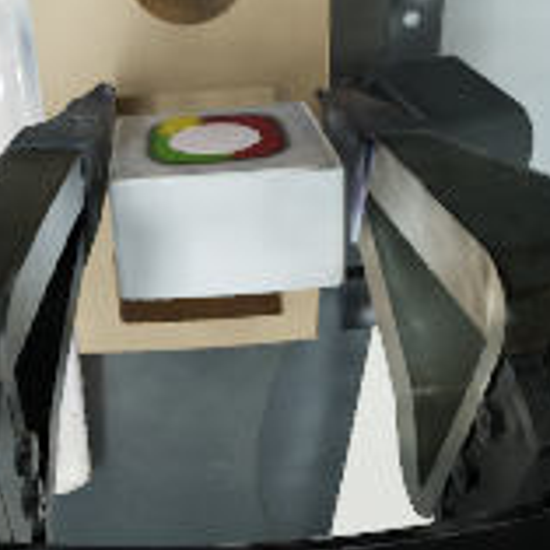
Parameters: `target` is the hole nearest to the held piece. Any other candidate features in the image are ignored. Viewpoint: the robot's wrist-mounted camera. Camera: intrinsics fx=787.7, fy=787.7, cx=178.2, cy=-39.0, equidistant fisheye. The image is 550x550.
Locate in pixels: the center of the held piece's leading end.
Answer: (214, 157)

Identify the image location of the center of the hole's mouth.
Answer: (195, 143)

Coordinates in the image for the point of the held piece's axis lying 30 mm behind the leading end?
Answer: (225, 222)

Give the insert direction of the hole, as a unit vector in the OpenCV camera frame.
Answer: [-0.03, -0.27, 0.96]

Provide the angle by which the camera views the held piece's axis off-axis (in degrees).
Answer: 21°

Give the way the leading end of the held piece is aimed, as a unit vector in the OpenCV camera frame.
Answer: [-0.02, -0.12, 0.99]

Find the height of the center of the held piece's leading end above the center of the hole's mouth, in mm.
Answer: 11.4 mm

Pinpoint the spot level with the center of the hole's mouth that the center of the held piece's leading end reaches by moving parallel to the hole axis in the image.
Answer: (210, 130)

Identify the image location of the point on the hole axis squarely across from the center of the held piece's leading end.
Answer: (197, 170)

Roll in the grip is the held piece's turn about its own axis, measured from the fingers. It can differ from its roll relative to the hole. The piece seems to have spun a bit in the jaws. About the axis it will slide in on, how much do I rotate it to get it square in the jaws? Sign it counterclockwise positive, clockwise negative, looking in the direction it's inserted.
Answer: -4°

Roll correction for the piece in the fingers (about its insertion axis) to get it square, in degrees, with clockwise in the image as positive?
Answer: 4°

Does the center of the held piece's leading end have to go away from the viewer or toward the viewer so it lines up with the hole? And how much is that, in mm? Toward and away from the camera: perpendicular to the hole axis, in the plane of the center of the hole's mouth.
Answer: Away, 2.5 mm

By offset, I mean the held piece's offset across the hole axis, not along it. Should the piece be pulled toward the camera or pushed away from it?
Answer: pushed

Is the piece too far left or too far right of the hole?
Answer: right

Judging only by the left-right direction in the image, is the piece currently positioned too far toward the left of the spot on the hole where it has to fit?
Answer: No

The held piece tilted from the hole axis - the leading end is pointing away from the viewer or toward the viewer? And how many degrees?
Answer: Away, 9°

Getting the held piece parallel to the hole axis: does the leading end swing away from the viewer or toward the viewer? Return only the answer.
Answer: Toward

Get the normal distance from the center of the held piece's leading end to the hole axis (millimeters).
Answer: 4.3 mm
